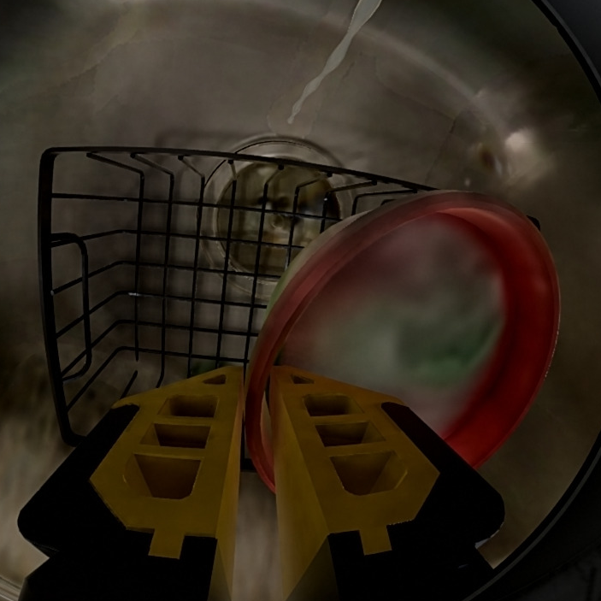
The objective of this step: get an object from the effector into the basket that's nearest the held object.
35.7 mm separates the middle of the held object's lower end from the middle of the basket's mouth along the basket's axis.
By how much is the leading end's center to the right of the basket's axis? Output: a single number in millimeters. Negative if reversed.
26.1

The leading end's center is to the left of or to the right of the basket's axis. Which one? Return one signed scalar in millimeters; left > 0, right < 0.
-26.1

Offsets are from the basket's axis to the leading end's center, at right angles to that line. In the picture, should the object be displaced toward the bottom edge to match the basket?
Yes

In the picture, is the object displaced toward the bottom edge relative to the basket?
No

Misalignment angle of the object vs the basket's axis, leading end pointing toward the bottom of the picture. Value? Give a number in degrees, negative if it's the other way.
-2

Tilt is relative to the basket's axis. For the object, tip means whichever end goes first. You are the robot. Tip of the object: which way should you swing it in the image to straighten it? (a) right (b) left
a

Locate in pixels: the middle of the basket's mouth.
(303, 341)

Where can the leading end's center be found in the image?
(385, 335)

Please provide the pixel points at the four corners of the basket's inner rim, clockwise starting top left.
(54, 153), (528, 220), (453, 450), (71, 433)

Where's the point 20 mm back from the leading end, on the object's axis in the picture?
(409, 360)

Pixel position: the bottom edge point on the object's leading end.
(365, 432)

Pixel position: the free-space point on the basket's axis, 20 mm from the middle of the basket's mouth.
(311, 360)

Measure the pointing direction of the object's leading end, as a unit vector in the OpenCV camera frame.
[-0.07, -0.30, 0.95]

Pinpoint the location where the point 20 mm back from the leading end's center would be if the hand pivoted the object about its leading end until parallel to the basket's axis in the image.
(407, 358)
